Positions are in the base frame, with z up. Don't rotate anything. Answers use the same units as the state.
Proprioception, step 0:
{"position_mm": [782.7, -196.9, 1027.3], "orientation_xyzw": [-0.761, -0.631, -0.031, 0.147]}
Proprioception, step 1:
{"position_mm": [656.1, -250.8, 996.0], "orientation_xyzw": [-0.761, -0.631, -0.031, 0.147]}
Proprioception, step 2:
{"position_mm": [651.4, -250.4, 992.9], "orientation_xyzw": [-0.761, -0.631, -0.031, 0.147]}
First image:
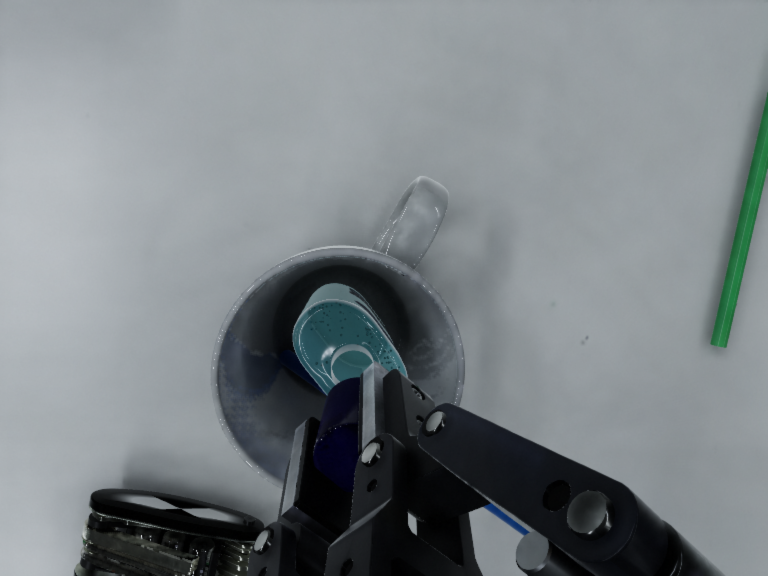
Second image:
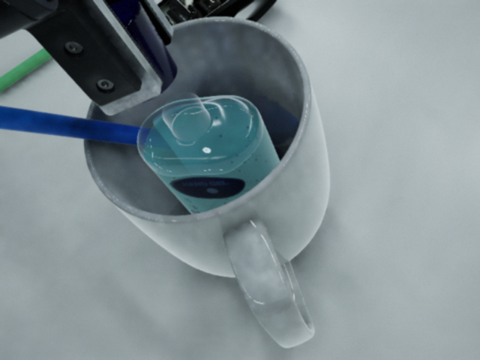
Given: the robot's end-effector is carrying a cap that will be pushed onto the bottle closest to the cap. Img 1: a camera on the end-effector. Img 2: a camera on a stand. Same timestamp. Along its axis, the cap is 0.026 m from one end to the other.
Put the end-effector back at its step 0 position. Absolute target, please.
[782.7, -196.9, 1027.3]
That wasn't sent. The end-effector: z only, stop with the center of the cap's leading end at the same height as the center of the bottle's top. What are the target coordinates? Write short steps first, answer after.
Now at [651.4, -250.4, 992.9]
Move by [0.0, 0.0, -22.6]
x: 651.4 + 0.0 = 651.4
y: -250.4 + 0.0 = -250.4
z: 992.9 - 22.6 = 970.3
Answer: [651.4, -250.4, 970.3]
